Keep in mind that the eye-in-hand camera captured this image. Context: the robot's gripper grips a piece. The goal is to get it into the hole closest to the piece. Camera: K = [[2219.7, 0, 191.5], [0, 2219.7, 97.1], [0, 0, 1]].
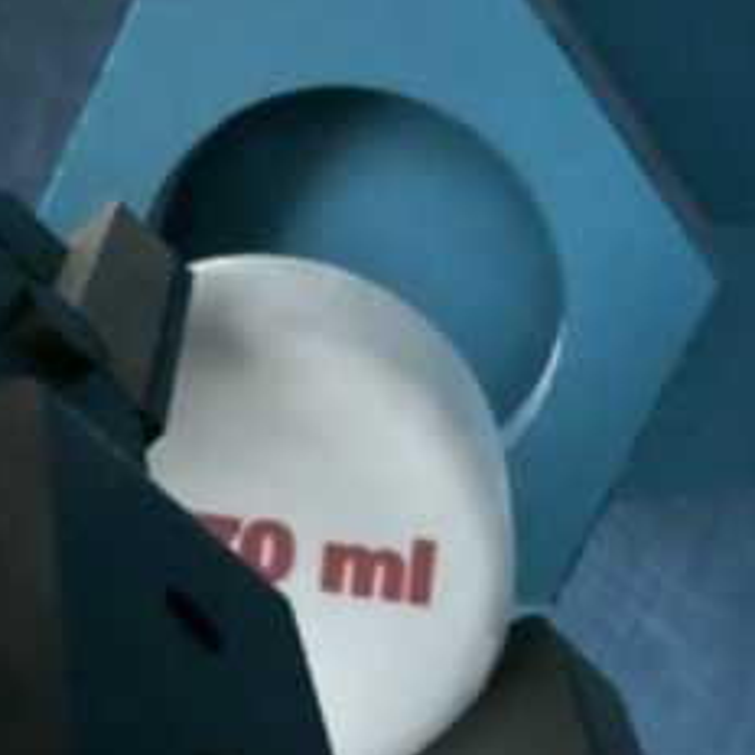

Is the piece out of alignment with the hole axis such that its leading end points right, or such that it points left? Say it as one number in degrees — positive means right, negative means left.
-5
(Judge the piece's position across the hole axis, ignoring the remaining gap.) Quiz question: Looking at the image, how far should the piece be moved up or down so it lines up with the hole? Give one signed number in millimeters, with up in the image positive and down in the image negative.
+7 mm
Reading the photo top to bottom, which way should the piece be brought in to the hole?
Toward the top
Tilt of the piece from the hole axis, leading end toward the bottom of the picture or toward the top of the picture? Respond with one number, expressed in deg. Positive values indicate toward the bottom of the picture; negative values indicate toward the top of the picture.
-7
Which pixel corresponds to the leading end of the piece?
(271, 472)
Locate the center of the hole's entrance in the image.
(345, 299)
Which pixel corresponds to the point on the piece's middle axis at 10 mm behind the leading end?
(263, 532)
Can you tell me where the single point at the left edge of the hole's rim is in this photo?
(132, 291)
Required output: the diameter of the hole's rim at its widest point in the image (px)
437 px
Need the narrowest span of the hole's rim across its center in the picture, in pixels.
416 px
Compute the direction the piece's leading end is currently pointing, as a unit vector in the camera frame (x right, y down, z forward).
[0.09, -0.23, 0.97]
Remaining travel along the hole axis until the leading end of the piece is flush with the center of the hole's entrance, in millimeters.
Hard to tell from nearly end-on: roughly 15 to 34 mm. A look from the side would settle it.
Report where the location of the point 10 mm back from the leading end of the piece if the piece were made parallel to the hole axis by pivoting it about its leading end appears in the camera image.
(249, 514)
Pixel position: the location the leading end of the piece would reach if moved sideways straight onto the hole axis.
(302, 373)
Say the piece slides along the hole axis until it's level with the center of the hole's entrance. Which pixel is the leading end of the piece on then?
(319, 385)
